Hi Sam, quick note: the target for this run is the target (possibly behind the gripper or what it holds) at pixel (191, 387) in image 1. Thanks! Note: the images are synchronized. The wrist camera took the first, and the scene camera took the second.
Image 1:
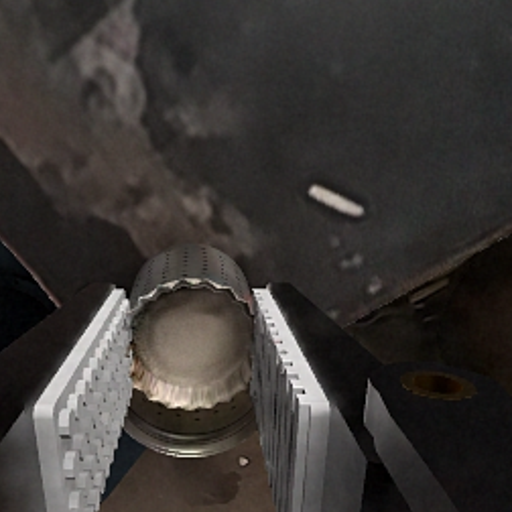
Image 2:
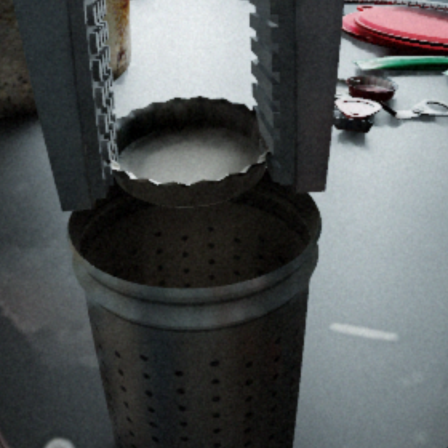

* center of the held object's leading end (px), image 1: [191, 335]
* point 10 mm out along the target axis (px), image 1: [191, 413]
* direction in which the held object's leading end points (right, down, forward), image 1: [-0.03, -0.57, 0.82]
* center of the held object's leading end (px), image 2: [189, 166]
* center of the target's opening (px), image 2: [193, 213]
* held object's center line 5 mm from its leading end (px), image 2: [188, 140]
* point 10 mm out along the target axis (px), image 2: [190, 152]
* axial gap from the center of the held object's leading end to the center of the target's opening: 1.3 mm
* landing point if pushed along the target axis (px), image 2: [190, 173]
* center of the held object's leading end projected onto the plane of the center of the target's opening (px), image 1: [191, 332]

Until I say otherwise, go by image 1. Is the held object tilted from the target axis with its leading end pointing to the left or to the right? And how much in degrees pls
right, 1°

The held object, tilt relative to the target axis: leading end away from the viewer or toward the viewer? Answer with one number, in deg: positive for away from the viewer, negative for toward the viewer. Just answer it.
-5

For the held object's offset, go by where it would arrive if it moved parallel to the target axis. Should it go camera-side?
No.

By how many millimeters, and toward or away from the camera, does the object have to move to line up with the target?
13.1 mm away from the camera.
